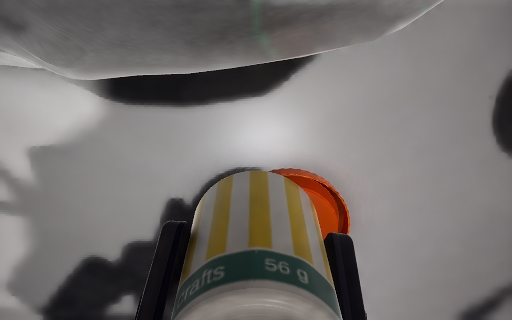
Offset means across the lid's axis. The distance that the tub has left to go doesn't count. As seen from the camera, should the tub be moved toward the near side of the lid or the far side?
far

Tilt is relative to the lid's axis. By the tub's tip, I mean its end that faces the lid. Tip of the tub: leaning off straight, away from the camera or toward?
Away

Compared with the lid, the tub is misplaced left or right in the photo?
Left

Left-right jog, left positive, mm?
-11.8 mm

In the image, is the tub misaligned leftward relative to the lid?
Yes
